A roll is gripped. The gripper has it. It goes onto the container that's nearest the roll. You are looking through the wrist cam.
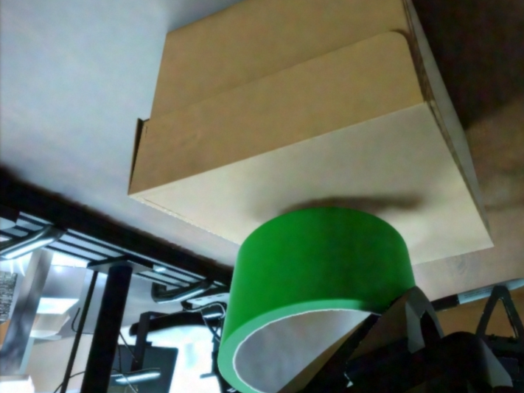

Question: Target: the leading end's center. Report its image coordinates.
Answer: [324, 267]
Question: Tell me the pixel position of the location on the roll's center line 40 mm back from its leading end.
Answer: [325, 340]
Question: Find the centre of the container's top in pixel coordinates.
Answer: [358, 229]
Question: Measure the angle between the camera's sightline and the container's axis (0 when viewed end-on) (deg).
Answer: 70°
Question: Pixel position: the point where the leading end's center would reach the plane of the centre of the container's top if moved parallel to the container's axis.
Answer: [322, 227]
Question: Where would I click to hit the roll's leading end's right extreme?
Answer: [408, 259]
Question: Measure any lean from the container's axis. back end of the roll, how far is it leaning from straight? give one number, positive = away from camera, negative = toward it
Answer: -22°
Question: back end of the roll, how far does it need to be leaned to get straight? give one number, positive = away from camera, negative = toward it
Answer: +22°
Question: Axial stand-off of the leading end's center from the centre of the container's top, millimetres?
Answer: 22.7 mm
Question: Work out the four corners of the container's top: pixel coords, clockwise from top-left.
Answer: [122, 198], [428, 101], [495, 247], [329, 283]
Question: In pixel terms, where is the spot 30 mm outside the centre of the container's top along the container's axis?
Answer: [363, 282]
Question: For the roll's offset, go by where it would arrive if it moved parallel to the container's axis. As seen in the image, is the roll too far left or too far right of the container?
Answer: Too far left
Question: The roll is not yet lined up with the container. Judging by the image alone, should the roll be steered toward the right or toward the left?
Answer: Toward the right
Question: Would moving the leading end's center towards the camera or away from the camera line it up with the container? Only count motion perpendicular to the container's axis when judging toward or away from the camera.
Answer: Away
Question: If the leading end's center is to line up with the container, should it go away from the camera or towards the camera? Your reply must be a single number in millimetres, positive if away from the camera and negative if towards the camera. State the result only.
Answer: 9.3
